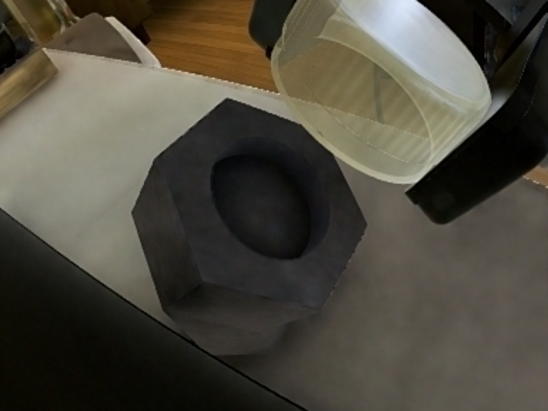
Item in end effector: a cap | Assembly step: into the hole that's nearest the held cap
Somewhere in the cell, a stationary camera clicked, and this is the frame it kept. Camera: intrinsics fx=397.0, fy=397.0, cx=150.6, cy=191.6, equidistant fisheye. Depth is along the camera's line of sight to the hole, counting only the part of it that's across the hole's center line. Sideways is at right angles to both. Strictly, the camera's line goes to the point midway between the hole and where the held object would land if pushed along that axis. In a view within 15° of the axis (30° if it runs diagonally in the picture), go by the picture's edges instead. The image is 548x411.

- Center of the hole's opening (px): (274, 193)
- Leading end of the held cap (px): (359, 99)
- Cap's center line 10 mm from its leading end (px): (400, 44)
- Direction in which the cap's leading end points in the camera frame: [-0.18, 0.52, 0.83]
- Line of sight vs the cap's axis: 60°

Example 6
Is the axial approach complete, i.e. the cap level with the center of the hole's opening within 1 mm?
No
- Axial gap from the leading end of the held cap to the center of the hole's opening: 34.9 mm
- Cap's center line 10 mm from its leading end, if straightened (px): (404, 49)
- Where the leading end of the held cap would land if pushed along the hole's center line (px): (252, 208)

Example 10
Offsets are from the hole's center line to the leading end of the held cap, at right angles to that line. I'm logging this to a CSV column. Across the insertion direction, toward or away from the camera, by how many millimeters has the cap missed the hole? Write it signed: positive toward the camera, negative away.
6.8

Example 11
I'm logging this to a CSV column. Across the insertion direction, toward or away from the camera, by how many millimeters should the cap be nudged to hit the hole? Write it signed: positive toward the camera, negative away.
-6.8

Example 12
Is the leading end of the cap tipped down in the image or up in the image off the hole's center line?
Down

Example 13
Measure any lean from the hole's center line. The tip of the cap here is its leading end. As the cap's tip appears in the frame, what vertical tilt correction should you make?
Tip tilted up
